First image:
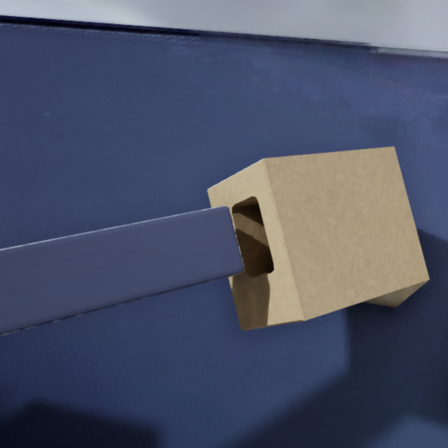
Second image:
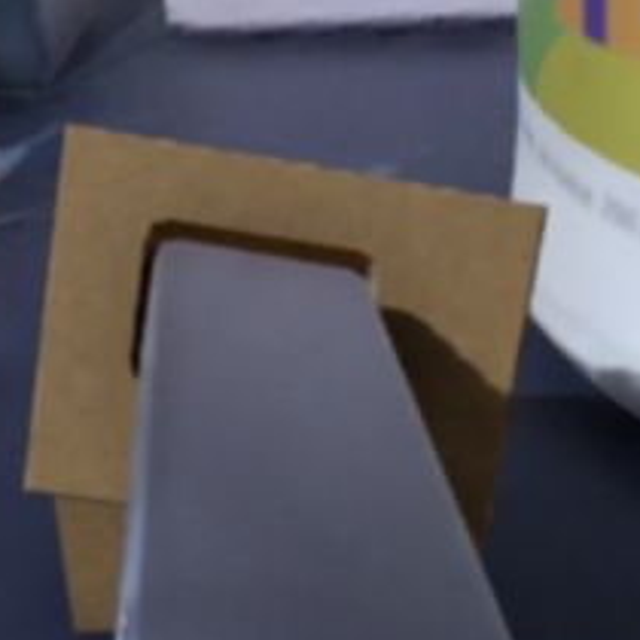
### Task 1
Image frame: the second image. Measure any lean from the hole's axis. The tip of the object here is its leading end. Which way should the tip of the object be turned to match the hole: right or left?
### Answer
Left

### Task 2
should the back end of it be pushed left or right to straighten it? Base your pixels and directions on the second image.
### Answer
right

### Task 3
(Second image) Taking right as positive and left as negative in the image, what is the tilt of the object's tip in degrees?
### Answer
2°

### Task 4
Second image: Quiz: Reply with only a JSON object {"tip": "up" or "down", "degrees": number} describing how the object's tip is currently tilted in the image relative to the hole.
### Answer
{"tip": "up", "degrees": 13}

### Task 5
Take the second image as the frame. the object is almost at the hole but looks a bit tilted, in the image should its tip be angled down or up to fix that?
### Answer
its tip should be angled down.
